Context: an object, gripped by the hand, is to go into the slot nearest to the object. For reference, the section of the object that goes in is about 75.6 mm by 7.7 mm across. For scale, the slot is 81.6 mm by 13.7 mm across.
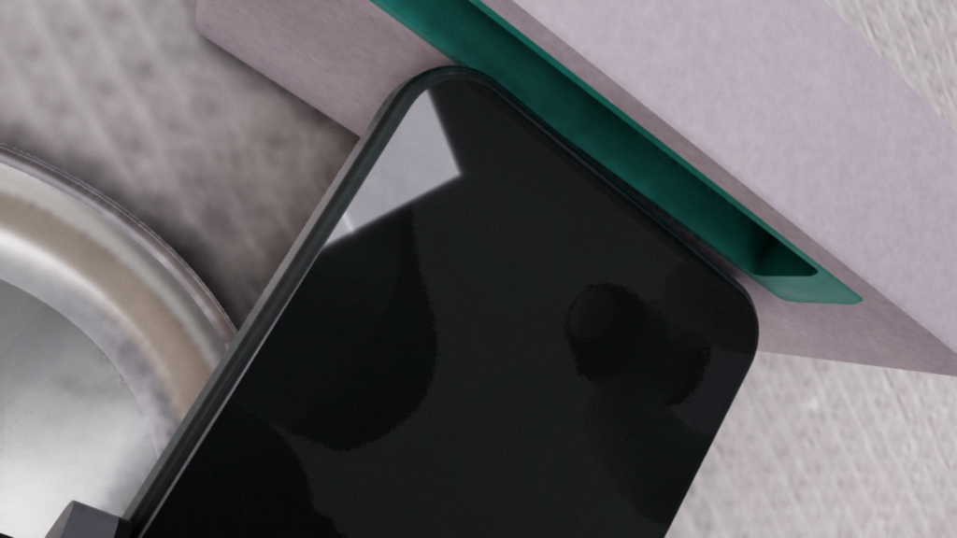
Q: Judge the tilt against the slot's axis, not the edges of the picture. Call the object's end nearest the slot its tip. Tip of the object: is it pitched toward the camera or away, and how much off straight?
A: Toward, 4°
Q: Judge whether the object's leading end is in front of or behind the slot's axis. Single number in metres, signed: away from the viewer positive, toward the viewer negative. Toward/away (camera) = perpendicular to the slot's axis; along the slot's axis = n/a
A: 0.0126
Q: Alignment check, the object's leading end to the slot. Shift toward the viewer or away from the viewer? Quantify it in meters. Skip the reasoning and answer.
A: Toward, 0.0126 m
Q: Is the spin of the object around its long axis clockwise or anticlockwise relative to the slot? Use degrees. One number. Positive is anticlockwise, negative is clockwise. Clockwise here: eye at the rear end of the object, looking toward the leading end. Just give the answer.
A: -5
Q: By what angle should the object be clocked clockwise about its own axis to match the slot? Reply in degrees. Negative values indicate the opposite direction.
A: -5
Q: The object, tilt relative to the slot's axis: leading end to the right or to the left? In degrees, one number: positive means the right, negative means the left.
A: 4
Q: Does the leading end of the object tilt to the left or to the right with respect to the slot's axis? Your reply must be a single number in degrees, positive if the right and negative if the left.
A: 4
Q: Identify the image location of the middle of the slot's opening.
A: (597, 132)
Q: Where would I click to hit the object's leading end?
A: (622, 193)
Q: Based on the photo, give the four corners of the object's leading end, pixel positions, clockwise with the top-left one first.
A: (451, 63), (472, 54), (764, 299), (731, 293)
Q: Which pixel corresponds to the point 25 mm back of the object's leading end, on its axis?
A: (543, 333)
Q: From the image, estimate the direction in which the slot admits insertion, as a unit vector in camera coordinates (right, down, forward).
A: [0.44, -0.87, 0.20]
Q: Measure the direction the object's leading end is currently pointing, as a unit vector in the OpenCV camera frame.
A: [0.50, -0.85, 0.13]
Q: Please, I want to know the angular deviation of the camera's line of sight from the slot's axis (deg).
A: 64°
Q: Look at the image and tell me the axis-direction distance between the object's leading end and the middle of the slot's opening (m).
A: 0.0013 m
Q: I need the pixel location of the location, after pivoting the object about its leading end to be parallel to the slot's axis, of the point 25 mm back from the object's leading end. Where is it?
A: (554, 337)
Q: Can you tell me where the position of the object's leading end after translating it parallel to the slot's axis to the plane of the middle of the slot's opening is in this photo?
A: (626, 186)
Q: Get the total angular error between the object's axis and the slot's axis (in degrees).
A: 5°
